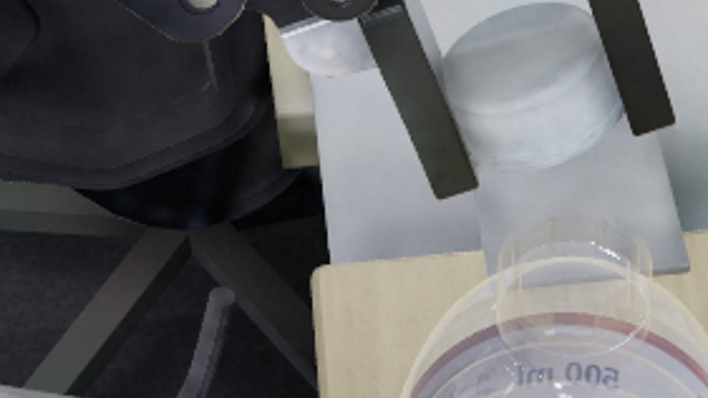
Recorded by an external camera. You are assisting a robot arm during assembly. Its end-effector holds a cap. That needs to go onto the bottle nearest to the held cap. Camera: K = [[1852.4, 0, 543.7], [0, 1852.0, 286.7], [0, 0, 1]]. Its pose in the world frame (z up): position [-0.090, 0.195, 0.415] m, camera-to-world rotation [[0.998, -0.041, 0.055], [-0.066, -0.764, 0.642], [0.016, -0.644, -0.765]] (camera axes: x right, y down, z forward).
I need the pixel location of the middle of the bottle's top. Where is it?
[575, 263]

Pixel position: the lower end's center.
[541, 112]

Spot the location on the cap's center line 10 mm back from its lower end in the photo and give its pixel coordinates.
[522, 63]

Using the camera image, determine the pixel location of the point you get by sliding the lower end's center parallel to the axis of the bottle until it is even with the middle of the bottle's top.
[539, 202]

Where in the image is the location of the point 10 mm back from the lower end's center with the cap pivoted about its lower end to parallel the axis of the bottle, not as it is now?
[541, 66]

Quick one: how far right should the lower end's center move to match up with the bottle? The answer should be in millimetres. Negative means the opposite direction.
6

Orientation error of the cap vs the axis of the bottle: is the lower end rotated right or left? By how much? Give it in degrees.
18 degrees right

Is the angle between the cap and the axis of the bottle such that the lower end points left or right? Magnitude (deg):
18 degrees right

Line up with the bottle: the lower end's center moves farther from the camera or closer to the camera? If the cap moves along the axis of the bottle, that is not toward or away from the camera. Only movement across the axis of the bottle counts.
Closer

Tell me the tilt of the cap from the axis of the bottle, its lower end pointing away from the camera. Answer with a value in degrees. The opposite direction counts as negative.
-7

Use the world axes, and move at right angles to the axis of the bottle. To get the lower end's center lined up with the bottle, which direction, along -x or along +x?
+x

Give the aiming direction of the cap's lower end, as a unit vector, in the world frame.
[0.29, -0.14, -0.95]

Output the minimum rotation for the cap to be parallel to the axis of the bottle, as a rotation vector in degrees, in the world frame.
[8, 17, 0]

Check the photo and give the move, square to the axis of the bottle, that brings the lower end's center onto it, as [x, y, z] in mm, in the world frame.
[5.0, -13.7, 0.0]

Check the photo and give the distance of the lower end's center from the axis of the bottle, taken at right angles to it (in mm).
15
